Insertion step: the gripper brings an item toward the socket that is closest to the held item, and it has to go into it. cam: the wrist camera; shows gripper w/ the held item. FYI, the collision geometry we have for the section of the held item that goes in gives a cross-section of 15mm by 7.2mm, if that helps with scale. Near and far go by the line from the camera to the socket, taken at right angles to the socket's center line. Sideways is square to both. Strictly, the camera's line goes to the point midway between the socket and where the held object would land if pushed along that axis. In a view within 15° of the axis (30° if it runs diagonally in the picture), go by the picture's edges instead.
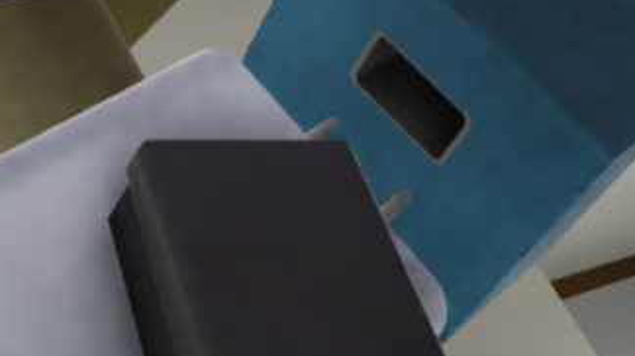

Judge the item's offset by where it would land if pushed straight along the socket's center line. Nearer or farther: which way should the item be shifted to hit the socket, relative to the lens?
Farther

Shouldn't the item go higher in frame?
Yes

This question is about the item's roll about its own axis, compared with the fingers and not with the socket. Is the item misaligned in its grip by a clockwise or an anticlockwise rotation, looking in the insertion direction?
Anticlockwise
